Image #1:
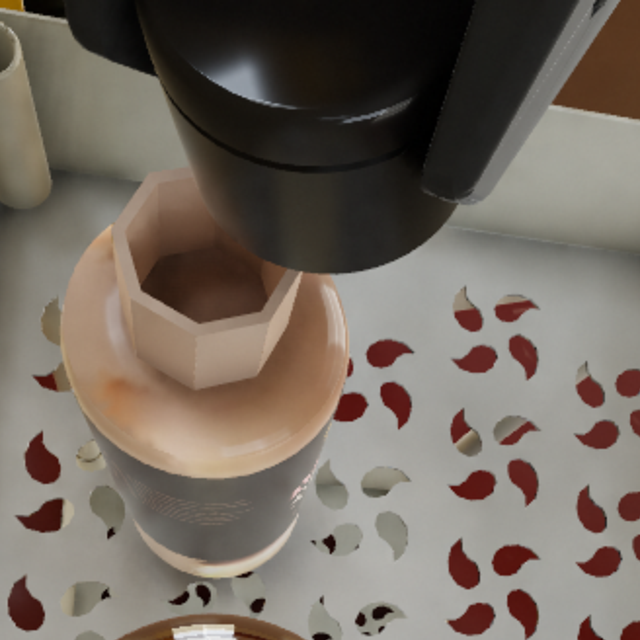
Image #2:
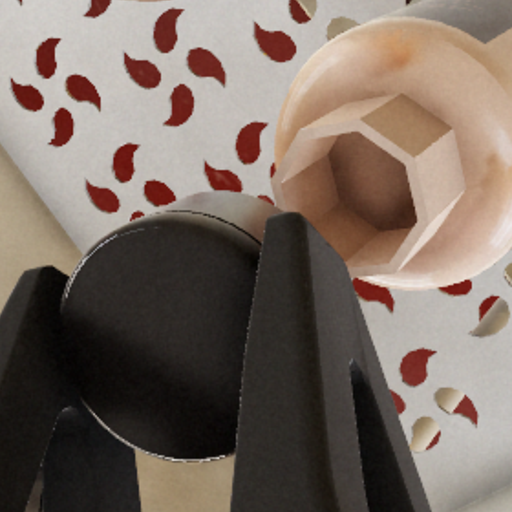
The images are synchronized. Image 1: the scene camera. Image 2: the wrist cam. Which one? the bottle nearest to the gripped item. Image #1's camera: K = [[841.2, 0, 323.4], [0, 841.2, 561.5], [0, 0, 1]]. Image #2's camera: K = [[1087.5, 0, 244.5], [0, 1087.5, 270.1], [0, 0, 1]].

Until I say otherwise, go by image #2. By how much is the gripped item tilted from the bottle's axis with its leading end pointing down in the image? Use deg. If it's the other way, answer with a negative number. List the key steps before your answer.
Leading end at (226, 300)
10 mm back along its center line: (196, 325)
If it were straight, that would be at (185, 334)
The difference has a component of 10.9 px up in the image
At about 8.18 px/mm, that's 10.9 / 8.18 = 1.3 mm
Its back end leans asin(1.3 / 10) = 7° that way, so its leading end points down in the image
Answer: 7
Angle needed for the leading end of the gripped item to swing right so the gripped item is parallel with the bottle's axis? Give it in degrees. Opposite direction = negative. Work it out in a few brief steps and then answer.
Leading end at (226, 300)
10 mm back along its center line: (196, 325)
If it were straight, that would be at (185, 334)
The difference has a component of 10.7 px right
At about 8.16 px/mm, that's 10.7 / 8.16 = 1.3 mm
Its back end leans asin(1.3 / 10) = 7° that way, so its leading end points left
Answer: 7
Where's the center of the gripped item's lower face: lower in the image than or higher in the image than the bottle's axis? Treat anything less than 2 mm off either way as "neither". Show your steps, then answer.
Leading end at (226, 300), bottle at (347, 202)
Gap along the axis ≈ 18.9 mm
Pushed straight on, it lands at (292, 247)
Its miss has a component of 54.0 px down in the image
Scale that way ≈ 7.24 px/mm
Offset = 54.0 / 7.24 = 7.5 mm
Answer: Lower
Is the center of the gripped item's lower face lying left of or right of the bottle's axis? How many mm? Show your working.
Leading end at (226, 300), bottle at (347, 202)
Gap along the axis ≈ 18.9 mm
Pushed straight on, it lands at (292, 247)
Its miss has a component of 54.1 px left
Scale that way ≈ 7.23 px/mm
Offset = 54.1 / 7.23 = 7.5 mm
Answer: 7.5 mm left
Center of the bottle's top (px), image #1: (209, 246)
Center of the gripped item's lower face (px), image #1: (331, 144)
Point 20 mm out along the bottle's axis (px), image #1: (217, 123)
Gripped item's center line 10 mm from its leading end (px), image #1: (330, 61)
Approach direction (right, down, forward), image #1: [-0.17, 0.19, 0.97]
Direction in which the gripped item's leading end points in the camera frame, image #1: [0.02, 0.19, 0.98]
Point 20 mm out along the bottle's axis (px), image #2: (281, 256)
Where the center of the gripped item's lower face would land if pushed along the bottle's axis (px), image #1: (302, 254)
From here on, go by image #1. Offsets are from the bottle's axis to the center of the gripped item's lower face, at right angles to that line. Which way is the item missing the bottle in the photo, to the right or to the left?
It's missing it to the right.
